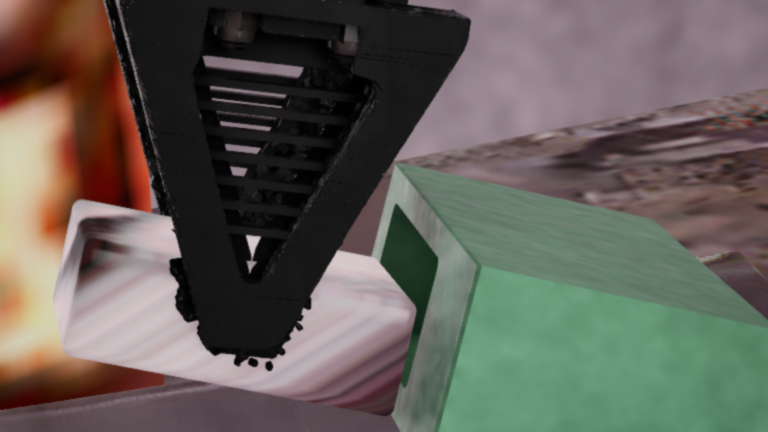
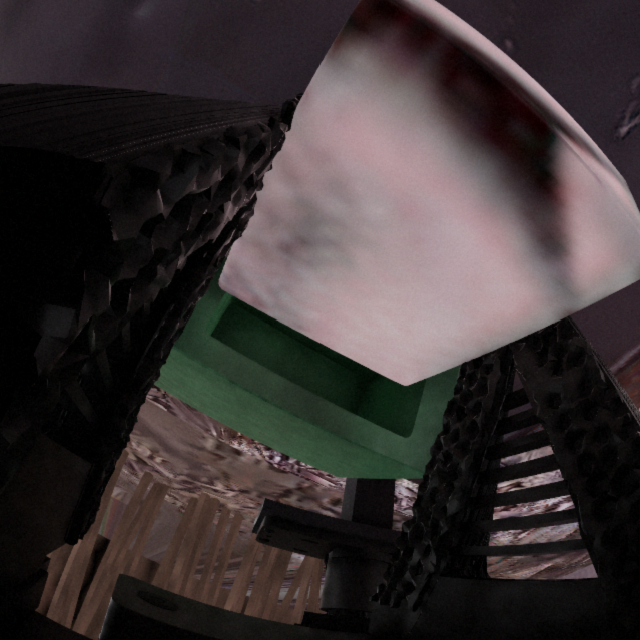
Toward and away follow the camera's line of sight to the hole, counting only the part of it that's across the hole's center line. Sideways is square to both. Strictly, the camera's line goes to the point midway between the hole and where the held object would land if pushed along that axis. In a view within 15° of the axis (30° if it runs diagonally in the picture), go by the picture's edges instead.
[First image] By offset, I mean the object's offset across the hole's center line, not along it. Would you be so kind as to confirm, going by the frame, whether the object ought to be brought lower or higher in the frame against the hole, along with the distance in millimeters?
Higher, 10 mm
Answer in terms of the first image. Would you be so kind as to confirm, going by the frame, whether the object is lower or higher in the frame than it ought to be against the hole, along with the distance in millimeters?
Lower, 10 mm
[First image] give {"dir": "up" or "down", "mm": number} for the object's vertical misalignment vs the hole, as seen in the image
{"dir": "down", "mm": 10}
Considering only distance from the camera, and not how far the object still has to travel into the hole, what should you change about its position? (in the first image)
Move it farther from the camera
